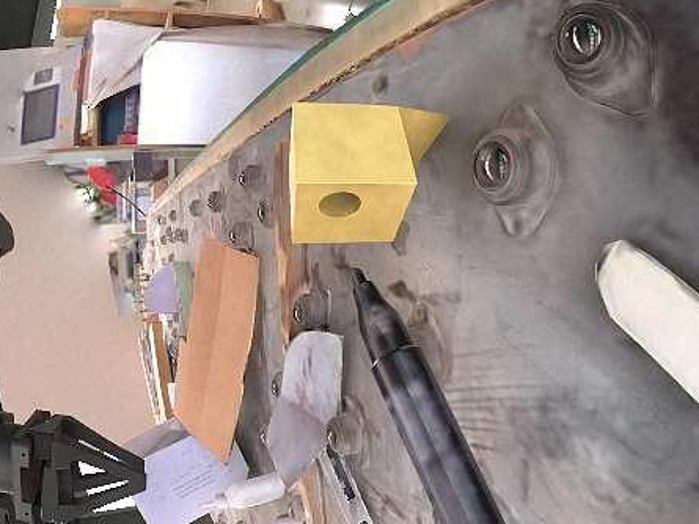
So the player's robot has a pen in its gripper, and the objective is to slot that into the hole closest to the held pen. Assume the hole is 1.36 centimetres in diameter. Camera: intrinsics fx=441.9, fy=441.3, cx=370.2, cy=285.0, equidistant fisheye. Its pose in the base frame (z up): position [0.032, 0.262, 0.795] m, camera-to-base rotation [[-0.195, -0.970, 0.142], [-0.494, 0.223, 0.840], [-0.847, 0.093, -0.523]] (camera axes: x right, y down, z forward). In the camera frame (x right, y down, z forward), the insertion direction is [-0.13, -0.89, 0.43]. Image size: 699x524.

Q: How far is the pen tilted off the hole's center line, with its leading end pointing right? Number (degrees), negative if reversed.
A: -15
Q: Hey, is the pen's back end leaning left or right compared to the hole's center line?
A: Right
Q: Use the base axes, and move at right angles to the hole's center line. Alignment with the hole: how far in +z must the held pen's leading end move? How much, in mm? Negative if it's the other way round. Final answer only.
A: +2
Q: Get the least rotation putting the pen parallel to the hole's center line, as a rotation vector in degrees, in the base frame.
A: [-5, 13, -8]
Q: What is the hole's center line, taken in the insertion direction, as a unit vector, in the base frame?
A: [0.95, 0.23, -0.20]
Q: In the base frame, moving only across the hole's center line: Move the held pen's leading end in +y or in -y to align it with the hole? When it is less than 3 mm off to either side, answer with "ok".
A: ok
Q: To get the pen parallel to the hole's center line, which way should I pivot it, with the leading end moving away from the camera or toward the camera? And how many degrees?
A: Toward, 1°
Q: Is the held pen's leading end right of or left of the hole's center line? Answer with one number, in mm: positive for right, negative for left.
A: +2
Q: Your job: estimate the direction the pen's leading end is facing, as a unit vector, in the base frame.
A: [0.93, 0.36, 0.03]
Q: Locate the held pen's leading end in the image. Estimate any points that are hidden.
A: (354, 268)
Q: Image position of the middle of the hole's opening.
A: (339, 205)
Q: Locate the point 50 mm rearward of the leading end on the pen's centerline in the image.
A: (426, 424)
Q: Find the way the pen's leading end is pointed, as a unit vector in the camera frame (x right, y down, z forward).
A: [-0.39, -0.82, 0.42]
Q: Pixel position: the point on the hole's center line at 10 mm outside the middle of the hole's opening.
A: (343, 230)
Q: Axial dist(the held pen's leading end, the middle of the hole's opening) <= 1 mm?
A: No
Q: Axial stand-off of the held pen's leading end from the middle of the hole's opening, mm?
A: 23 mm
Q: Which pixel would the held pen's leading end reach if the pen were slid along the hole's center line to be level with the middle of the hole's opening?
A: (346, 206)
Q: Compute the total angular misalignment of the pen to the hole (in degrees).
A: 15°
